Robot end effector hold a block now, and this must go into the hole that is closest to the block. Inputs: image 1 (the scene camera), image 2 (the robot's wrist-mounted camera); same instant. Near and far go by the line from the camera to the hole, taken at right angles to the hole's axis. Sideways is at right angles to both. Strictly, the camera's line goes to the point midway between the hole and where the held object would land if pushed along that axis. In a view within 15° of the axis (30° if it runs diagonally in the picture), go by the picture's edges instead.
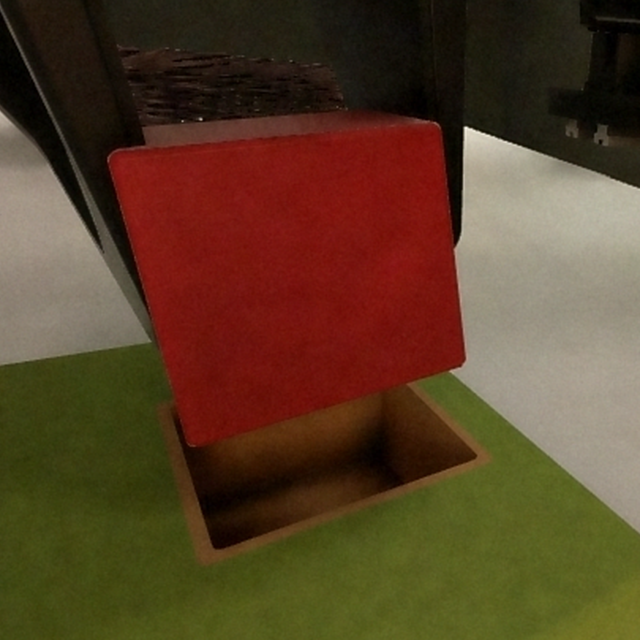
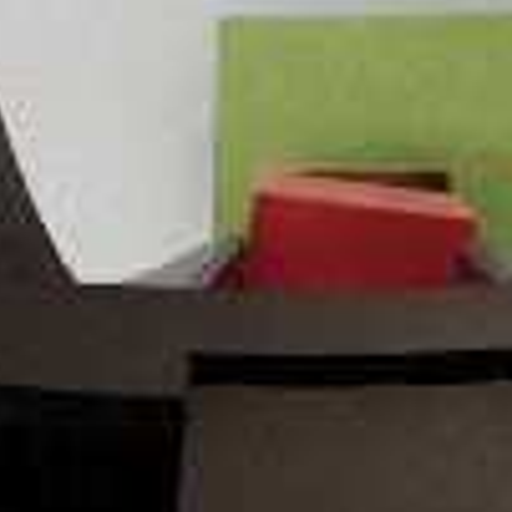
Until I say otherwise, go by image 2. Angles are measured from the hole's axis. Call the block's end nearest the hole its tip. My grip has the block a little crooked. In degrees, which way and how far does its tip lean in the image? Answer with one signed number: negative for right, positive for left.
8°
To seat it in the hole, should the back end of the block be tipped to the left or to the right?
left
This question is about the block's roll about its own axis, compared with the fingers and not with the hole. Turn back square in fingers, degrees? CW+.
-8°
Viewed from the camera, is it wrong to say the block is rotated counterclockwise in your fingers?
Yes
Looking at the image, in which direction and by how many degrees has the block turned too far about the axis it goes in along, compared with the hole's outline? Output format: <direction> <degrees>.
clockwise 8
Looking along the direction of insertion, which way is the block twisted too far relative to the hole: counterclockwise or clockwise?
clockwise
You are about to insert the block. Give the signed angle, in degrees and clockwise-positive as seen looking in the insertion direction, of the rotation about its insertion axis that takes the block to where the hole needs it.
-8°
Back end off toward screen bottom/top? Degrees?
Toward screen bottom, 3°
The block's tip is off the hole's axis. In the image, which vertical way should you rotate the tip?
Down
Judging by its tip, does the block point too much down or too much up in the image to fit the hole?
up
